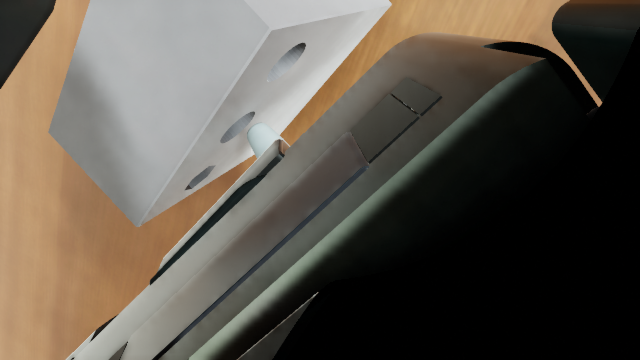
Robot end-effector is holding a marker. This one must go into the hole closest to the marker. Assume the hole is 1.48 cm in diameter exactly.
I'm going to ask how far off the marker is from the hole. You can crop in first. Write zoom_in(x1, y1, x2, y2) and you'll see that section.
zoom_in(200, 80, 300, 180)
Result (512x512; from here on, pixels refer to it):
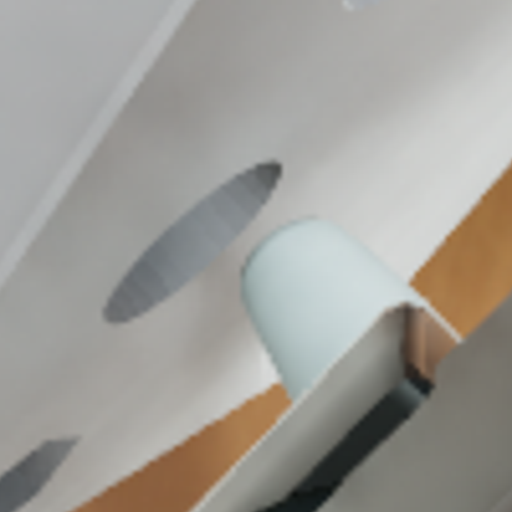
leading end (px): [281, 250]
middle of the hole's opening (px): [193, 243]
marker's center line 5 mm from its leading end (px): [324, 306]
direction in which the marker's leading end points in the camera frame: [-0.59, -0.74, 0.33]
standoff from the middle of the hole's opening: 4.0 mm
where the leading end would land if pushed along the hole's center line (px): [238, 203]
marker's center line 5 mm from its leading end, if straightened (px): [335, 308]
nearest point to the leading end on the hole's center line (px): [237, 290]
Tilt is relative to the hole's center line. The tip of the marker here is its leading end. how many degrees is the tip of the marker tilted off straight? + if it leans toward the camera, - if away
-19°
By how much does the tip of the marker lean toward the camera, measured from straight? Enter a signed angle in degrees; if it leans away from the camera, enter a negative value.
-19°
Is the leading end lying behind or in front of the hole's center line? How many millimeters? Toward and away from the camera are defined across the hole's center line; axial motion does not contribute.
0.0 mm
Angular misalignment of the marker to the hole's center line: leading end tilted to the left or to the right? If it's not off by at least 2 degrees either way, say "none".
right
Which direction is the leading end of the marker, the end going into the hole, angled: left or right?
right
